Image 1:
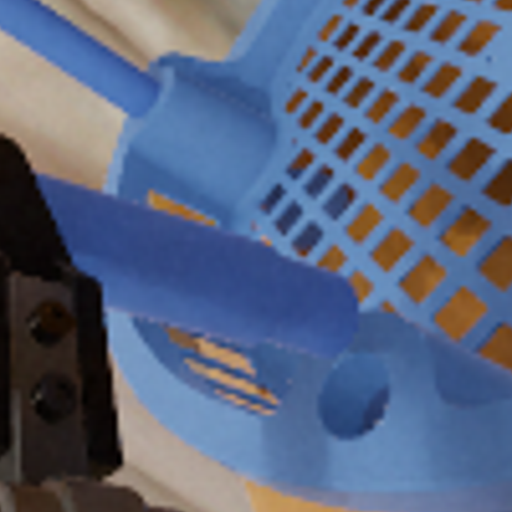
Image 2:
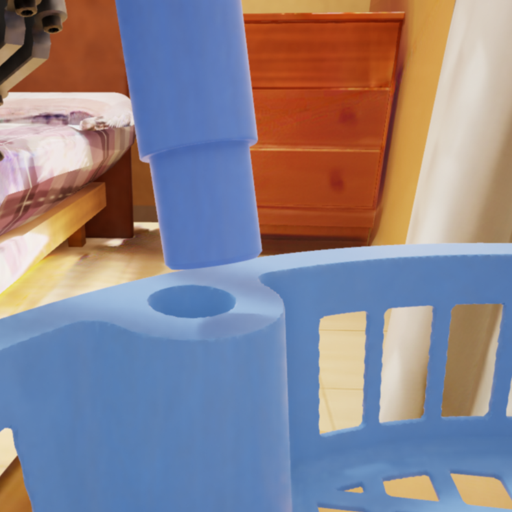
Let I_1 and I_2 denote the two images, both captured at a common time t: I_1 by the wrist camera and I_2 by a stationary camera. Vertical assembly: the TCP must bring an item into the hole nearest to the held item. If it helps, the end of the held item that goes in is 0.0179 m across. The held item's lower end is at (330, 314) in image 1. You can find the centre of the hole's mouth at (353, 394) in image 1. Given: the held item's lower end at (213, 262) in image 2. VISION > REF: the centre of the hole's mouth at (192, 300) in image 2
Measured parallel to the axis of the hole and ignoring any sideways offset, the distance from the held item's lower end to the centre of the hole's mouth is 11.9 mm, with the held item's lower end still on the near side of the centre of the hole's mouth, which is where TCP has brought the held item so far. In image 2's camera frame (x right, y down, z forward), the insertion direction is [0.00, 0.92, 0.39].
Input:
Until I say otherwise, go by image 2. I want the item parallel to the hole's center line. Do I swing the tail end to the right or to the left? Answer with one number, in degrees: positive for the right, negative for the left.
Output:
+9

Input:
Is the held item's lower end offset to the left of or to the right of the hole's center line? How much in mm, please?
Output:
right, 4.2 mm

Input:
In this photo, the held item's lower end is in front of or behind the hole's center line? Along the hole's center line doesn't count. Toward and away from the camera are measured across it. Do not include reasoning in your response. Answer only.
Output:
in front

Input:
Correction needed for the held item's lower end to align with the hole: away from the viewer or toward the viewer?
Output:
away

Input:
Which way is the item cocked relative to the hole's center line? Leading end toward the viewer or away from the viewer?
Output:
toward
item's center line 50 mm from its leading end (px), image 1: (127, 256)
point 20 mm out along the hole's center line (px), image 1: (278, 347)
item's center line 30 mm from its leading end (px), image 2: (190, 93)
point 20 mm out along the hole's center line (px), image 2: (193, 206)
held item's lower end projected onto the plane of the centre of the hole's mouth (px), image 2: (212, 321)
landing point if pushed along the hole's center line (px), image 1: (373, 342)

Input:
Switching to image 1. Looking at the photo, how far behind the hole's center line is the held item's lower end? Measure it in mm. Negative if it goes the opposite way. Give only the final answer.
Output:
+2.4
